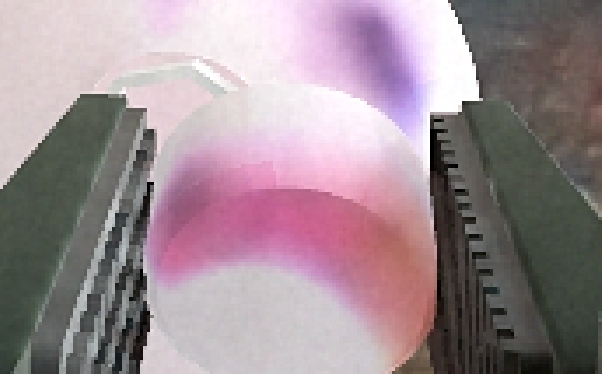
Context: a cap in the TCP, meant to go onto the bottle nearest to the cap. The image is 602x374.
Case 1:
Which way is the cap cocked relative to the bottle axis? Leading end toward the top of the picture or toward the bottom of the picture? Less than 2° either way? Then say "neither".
Up

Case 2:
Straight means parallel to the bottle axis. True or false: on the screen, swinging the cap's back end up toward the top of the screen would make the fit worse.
False

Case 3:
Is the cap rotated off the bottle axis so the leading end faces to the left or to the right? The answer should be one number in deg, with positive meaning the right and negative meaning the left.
0

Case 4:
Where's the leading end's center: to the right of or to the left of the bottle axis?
Right

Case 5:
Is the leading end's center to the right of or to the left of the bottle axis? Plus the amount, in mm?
13.7 mm right

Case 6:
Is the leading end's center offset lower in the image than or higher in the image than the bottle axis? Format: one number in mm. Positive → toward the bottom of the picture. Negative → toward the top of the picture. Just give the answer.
0.6

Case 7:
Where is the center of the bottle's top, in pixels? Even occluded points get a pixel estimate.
[169, 163]

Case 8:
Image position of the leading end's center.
[291, 199]

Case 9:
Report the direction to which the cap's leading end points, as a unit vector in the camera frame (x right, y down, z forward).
[0.03, -0.44, 0.90]

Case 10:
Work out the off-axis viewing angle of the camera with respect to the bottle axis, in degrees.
7

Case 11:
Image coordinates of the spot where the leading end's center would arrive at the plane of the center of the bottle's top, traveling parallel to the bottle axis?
[290, 168]

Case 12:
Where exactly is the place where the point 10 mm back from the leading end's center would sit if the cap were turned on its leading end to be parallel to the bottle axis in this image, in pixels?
[292, 213]

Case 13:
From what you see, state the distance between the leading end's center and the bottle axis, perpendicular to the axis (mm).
13.7
